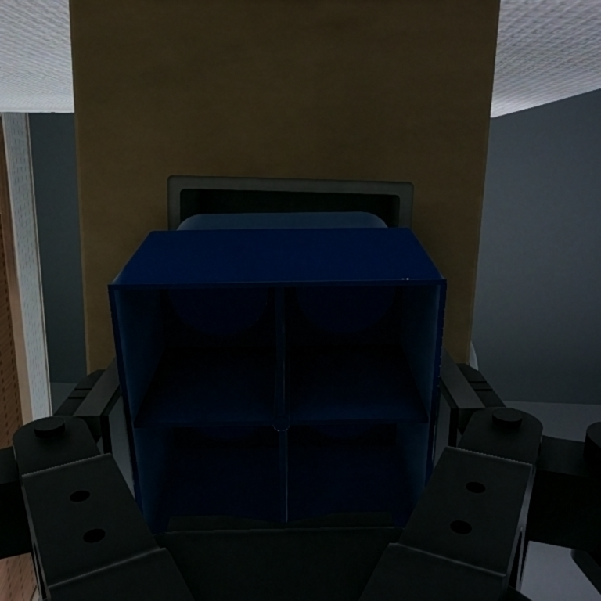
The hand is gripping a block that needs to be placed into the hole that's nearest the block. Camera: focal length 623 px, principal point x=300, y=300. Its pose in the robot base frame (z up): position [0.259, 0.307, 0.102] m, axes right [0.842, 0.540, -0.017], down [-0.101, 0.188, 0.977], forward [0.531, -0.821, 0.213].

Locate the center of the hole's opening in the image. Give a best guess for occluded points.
x=286, y=299
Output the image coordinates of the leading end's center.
x=284, y=313
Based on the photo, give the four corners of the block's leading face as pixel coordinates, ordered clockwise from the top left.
x=171, y=213, x=392, y=210, x=383, y=401, x=188, y=405
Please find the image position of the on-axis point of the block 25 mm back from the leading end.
x=283, y=352
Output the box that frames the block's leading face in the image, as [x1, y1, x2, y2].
[171, 210, 392, 405]
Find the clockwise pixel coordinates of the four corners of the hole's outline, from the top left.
x=179, y=188, x=400, y=194, x=387, y=405, x=182, y=395
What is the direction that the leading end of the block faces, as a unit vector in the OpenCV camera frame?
[-0.02, -0.37, 0.93]
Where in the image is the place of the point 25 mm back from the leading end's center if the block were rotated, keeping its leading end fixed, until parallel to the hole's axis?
x=275, y=336
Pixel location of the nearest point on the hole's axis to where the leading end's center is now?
x=284, y=304
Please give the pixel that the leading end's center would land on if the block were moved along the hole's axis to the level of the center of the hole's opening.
x=286, y=308
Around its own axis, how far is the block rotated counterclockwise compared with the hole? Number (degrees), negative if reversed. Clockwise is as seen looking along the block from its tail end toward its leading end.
2
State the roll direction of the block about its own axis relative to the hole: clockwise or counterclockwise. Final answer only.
counterclockwise
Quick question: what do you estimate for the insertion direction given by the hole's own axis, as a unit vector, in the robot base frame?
[0.59, -0.81, 0.00]
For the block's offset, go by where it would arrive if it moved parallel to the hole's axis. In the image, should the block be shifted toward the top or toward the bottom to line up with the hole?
Toward the top
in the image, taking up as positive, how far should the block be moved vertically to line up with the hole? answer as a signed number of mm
+2.7 mm
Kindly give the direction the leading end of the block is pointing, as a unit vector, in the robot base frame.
[0.51, -0.84, -0.17]
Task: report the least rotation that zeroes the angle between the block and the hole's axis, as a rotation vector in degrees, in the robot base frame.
[-8, -6, 5]
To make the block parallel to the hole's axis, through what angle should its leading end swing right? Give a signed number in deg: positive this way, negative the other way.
4
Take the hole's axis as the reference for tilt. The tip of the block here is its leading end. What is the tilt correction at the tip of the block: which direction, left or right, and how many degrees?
Right, 4°
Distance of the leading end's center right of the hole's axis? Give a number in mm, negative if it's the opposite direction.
-0.2
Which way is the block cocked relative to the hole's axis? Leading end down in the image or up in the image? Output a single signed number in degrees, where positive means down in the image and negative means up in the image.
-10
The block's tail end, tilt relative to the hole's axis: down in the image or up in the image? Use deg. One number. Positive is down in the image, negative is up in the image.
10
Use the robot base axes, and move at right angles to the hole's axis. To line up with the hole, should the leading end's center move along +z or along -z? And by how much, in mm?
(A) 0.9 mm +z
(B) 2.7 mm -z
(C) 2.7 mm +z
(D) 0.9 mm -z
B
